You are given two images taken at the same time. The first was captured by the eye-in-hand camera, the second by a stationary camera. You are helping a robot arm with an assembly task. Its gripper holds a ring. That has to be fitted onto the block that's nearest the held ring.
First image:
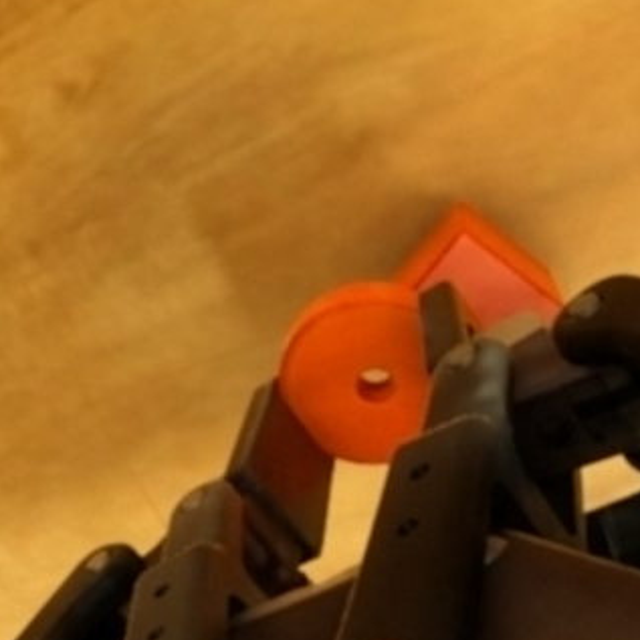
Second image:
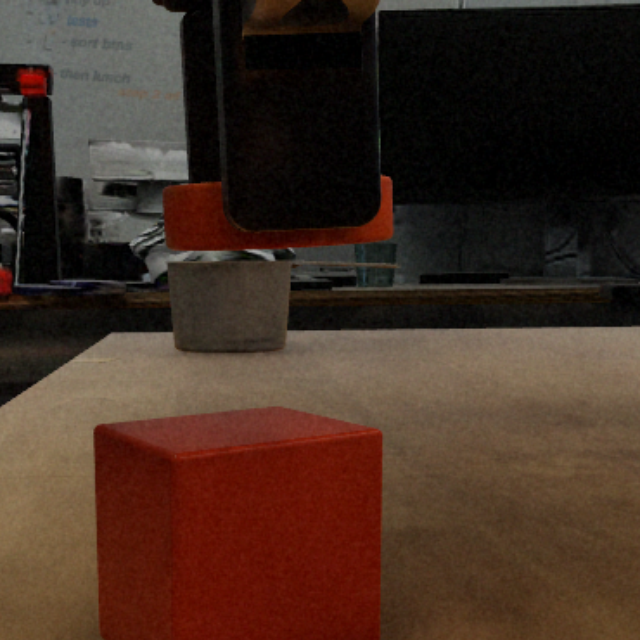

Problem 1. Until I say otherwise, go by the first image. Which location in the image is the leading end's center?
(373, 365)
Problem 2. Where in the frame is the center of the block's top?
(478, 315)
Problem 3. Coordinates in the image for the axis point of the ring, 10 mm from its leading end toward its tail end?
(372, 387)
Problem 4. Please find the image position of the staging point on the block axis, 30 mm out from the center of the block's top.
(485, 369)
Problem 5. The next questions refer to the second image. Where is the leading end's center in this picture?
(279, 243)
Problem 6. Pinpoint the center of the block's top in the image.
(234, 425)
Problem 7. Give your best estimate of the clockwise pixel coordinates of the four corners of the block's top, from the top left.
(90, 422), (280, 404), (386, 428), (173, 452)
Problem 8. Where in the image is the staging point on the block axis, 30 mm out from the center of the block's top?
(232, 214)
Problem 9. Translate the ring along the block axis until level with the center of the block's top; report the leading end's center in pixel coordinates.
(280, 404)
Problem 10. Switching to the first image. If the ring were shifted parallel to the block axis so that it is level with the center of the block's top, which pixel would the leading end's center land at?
(382, 319)
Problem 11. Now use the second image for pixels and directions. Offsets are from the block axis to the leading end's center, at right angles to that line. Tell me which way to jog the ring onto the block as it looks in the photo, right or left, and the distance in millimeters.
Left, 7.1 millimeters
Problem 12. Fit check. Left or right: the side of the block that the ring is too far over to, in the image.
Right
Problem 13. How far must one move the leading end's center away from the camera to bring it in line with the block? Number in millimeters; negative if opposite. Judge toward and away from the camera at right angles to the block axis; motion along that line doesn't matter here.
-21.5
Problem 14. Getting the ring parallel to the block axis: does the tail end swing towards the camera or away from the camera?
away
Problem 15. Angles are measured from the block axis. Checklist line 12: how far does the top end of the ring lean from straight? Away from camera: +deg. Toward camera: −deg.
-3°
